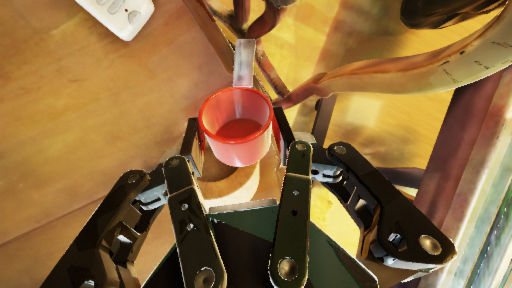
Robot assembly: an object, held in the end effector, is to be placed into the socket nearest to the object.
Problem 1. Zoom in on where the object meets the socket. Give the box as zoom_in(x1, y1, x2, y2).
zoom_in(140, 40, 330, 230)
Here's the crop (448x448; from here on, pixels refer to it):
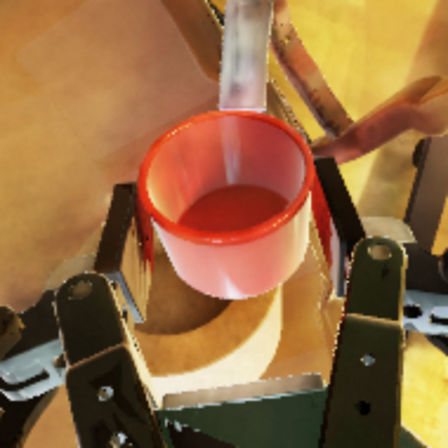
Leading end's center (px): x=238, y=237
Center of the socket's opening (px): x=174, y=271
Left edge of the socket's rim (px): x=104, y=289
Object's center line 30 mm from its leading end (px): x=227, y=179
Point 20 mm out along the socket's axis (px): x=161, y=239
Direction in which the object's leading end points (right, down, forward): [0.04, 0.56, 0.83]
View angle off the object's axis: 35.7°
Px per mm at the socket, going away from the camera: 2.3
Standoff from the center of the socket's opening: 0.011 m
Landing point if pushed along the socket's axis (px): x=240, y=253

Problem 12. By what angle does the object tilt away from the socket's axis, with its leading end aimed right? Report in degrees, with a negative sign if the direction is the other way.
1.3

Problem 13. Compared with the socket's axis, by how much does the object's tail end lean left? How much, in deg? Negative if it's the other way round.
1.3
